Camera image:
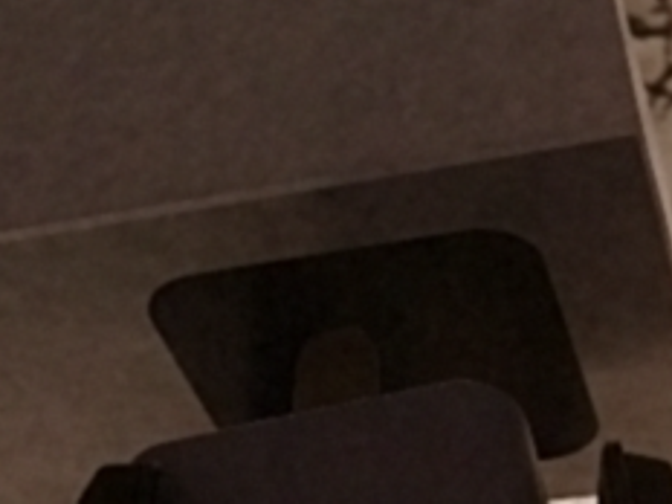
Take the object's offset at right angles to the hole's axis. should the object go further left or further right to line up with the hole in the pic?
further right
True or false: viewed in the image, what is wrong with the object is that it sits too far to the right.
False
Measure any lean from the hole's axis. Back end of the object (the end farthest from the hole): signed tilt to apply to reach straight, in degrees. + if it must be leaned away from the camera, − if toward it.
18°
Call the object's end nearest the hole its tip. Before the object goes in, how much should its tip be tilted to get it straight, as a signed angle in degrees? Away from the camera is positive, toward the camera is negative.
-18°
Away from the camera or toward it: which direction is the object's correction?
Away from the camera.
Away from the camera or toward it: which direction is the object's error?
Toward the camera.
